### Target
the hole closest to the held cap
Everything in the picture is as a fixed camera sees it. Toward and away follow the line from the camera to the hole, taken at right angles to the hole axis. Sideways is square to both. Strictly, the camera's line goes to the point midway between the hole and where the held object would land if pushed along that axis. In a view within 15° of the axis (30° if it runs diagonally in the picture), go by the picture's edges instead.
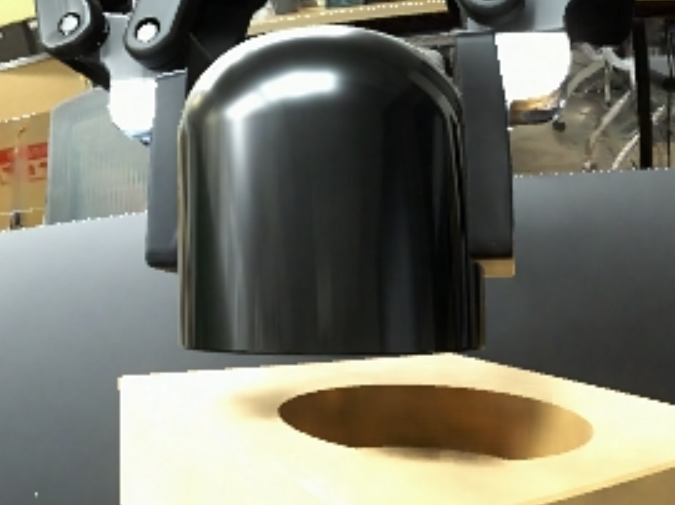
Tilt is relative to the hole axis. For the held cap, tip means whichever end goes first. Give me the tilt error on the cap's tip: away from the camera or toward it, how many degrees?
Toward the camera, 4.5°
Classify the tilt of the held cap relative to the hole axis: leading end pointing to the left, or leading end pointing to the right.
right
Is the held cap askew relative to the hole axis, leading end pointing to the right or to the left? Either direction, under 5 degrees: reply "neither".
neither
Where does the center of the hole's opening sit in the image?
(436, 415)
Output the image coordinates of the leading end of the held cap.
(332, 345)
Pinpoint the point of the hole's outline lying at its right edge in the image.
(589, 422)
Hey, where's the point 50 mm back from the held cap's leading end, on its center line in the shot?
(318, 58)
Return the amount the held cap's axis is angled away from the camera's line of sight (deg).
86.8 degrees
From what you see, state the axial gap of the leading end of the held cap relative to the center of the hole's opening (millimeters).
11 mm
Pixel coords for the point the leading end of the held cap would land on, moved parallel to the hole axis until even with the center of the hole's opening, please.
(329, 408)
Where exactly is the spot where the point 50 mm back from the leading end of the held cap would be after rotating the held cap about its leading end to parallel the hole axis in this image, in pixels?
(326, 52)
